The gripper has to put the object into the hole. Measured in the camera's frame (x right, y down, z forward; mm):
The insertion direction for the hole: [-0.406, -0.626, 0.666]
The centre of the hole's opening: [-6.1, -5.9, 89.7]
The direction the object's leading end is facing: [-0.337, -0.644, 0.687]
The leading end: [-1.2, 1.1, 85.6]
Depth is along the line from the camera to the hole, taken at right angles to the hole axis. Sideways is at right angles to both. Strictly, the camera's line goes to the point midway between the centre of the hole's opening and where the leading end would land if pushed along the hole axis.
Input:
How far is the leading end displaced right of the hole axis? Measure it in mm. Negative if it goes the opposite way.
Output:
0
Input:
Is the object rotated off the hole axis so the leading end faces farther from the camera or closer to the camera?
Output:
farther
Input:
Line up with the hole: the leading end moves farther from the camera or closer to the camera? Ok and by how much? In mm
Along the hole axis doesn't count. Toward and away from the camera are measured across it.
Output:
closer, 3 mm
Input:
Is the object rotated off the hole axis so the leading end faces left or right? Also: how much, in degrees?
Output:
right, 4°
